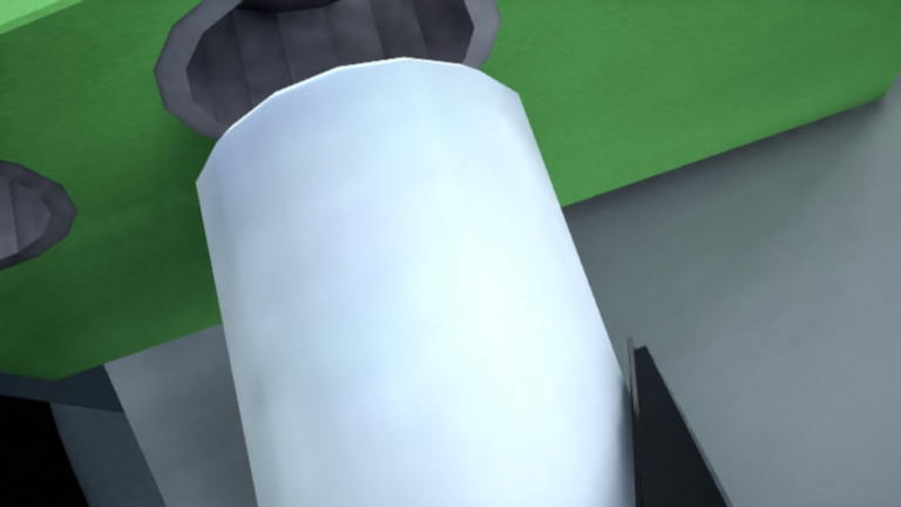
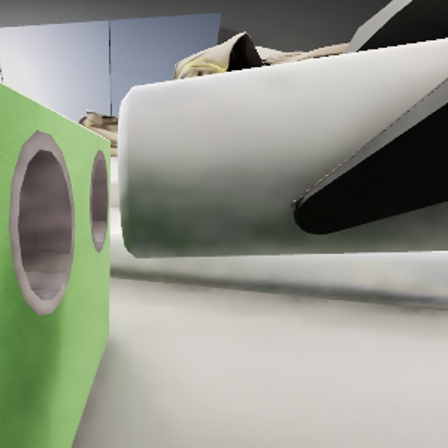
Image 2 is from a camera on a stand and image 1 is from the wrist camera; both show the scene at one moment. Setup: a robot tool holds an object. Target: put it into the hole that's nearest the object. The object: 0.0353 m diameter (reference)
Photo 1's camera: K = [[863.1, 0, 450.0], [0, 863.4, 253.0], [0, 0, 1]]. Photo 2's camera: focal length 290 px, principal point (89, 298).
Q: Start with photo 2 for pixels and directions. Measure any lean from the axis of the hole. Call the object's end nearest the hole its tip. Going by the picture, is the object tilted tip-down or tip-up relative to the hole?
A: tip-down
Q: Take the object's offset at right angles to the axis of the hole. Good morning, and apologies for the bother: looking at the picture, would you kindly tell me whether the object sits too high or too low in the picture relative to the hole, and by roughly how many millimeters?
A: Too high, by 11.3 mm
